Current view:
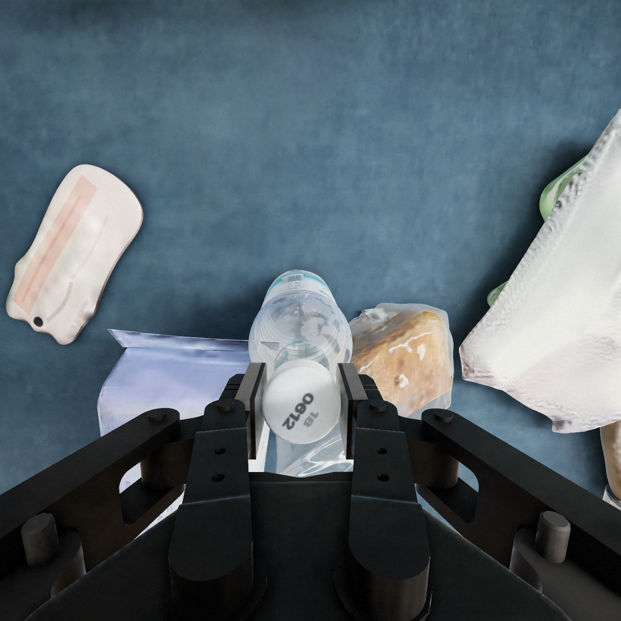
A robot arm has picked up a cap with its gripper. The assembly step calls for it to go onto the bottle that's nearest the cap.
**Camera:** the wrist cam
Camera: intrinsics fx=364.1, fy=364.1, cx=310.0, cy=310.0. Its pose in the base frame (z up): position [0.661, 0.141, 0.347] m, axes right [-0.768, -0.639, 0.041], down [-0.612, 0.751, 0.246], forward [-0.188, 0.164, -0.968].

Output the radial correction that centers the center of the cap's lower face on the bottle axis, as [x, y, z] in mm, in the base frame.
[1.9, -2.9, 0.0]
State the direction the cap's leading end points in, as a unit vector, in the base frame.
[-0.14, 0.15, -0.98]
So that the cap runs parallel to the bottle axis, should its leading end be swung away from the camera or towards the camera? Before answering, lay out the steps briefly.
If it were straight, the cap would be seen about 27° from end-on
It's seen about 16° from end-on
Its rear end leans 27 - 16 = 11° towards the camera, so its leading end points away from the camera
So: towards
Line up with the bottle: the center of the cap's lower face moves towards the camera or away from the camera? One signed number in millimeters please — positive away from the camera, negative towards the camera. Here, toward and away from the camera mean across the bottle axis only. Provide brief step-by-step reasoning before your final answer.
Leading end at [301, 394], bottle at [302, 380]
Gap along the axis ≈ 5.7 mm
Pushed straight on, it lands at [301, 388]
Its miss has a component of 7.1 px away from the camera
Scale that way ≈ 2.11 px/mm
Offset = 7.1 / 2.11 = 3.4 mm
So: -3.4
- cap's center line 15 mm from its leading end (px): [301, 405]
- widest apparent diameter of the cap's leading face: 72 px
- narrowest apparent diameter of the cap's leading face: 71 px
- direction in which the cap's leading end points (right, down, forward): [-0.03, -0.05, 1.00]
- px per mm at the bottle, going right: 2.3
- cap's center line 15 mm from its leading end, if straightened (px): [302, 412]
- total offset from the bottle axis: 3.4 mm
